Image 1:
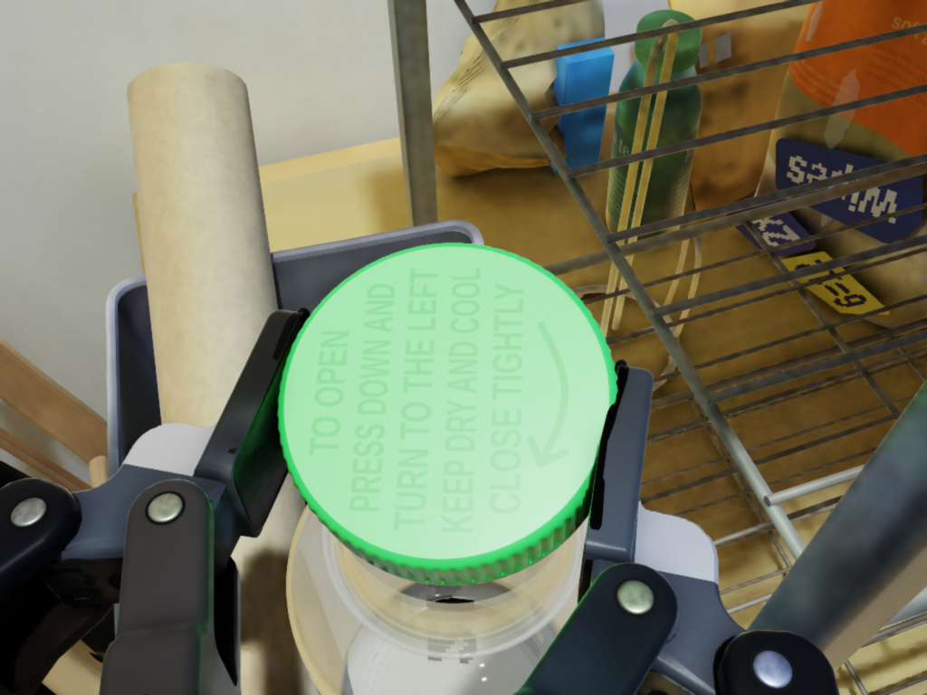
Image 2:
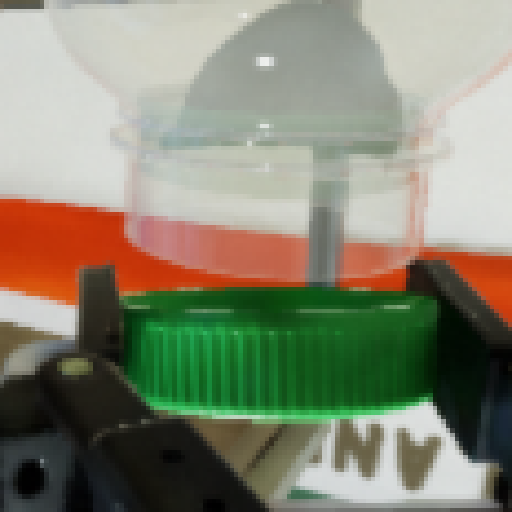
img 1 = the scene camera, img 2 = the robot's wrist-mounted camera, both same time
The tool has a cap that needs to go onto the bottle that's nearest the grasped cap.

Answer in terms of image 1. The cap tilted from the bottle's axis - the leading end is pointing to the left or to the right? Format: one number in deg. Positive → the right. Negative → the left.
5
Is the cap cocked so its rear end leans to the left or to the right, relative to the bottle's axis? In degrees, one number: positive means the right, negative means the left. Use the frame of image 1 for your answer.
-5
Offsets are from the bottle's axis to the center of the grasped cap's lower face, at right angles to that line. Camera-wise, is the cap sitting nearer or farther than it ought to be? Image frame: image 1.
farther
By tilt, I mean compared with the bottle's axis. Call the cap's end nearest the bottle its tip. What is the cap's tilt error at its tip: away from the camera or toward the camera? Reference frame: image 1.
The tip is off by 16° away from the camera.
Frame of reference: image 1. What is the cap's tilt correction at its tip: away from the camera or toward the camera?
The tip needs 16° toward the camera.
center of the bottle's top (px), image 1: (454, 484)
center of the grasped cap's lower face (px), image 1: (454, 420)
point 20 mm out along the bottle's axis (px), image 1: (452, 430)
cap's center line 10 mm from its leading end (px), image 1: (448, 404)
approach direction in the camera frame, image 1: [0.01, 0.60, 0.80]
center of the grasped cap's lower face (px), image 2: (263, 297)
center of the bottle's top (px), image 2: (267, 234)
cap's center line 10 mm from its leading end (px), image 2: (264, 351)
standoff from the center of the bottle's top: 1.40 cm
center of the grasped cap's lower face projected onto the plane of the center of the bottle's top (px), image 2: (267, 225)
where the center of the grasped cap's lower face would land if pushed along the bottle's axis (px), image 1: (455, 458)
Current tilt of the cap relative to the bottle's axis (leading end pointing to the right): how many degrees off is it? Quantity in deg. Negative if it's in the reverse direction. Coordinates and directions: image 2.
-5
